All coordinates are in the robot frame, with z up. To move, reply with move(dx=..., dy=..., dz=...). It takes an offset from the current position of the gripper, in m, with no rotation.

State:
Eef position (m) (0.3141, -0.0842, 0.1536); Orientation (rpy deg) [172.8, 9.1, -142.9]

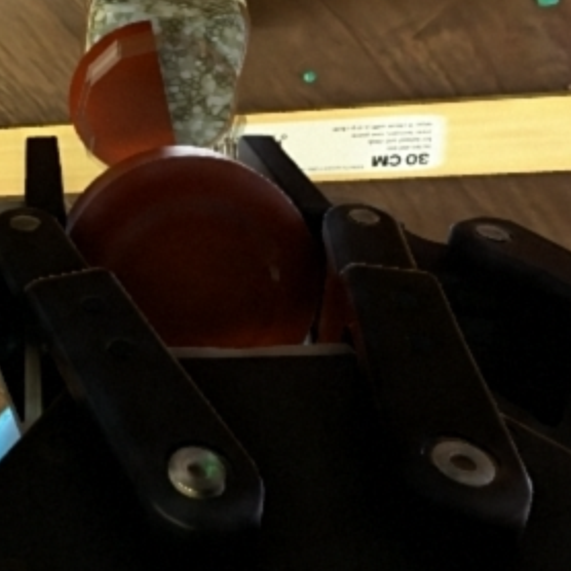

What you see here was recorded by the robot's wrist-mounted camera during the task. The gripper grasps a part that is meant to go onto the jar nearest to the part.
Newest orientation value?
[172.8, 9.1, -142.9]
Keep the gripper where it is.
move(dx=0.0000, dy=0.0000, dz=0.0000)
